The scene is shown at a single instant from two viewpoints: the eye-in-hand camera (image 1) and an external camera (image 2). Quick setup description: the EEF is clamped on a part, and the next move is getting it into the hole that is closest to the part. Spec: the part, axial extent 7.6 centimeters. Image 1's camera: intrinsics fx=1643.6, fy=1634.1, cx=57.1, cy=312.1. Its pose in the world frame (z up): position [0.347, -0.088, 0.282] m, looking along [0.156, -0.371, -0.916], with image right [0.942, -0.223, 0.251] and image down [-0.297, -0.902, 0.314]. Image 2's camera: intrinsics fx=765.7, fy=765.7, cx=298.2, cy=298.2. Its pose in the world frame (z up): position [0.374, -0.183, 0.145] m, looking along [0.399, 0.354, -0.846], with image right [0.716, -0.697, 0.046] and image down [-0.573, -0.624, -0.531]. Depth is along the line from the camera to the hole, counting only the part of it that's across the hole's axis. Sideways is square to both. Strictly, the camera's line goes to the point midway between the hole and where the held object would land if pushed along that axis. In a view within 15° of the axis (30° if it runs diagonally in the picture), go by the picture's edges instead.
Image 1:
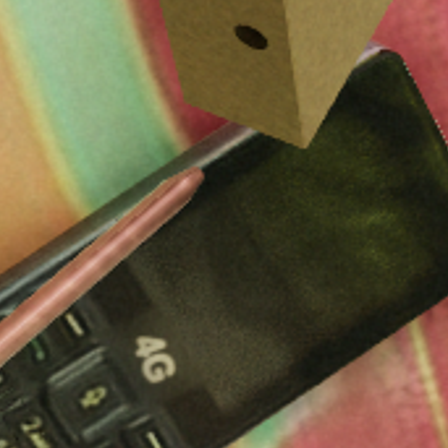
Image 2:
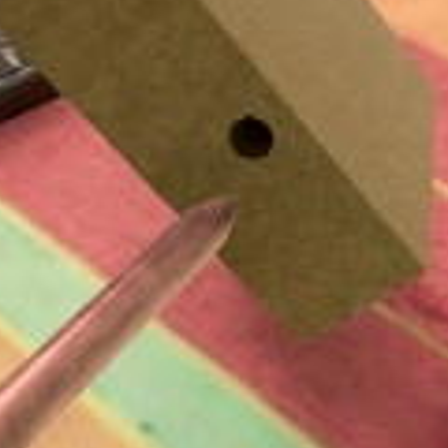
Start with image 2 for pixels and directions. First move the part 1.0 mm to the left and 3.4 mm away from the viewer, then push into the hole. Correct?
No. Tilt the part's tail end 12 deg to the right and 11 deg toward the viewer, pivoting on its leading end. Then make that move, and guide it straight in.
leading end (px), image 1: (198, 172)
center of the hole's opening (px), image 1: (251, 37)
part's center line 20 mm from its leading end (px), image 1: (82, 273)
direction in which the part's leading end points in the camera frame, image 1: [0.72, -0.63, 0.28]
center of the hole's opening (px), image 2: (251, 138)
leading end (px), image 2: (227, 206)
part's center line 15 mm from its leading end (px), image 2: (121, 310)
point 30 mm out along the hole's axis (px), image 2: (168, 291)
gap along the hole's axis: 20.5 mm
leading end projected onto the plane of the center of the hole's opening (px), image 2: (272, 117)
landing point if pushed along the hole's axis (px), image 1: (275, 44)
